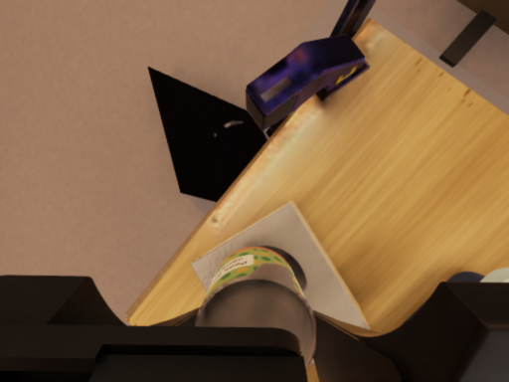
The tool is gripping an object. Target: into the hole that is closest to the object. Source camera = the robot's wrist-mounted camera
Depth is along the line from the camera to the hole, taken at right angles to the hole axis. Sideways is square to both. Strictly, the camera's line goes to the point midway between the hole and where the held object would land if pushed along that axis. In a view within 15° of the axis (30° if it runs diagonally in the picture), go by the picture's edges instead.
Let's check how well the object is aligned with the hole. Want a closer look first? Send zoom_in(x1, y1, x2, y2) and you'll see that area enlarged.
zoom_in(190, 190, 350, 350)
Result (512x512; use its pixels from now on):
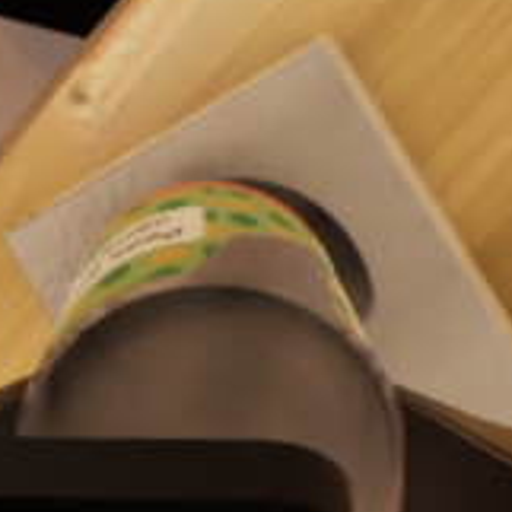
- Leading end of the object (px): (206, 311)
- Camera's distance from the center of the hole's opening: 21.5 cm
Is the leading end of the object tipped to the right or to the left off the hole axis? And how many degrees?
Left, 12 degrees
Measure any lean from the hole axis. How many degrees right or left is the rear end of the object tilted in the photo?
12° right.
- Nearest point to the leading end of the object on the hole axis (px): (233, 333)
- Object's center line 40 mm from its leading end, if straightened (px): (165, 397)
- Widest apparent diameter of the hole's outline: 267 px
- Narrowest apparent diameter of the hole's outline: 248 px
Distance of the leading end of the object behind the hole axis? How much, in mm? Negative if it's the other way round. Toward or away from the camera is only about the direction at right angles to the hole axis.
-2
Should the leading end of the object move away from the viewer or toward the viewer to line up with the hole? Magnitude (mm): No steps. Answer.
Away, 2 mm
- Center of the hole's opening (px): (243, 307)
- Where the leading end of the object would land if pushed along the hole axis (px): (218, 287)
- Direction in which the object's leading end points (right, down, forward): [-0.01, -0.07, 1.00]
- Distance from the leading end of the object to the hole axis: 8 mm
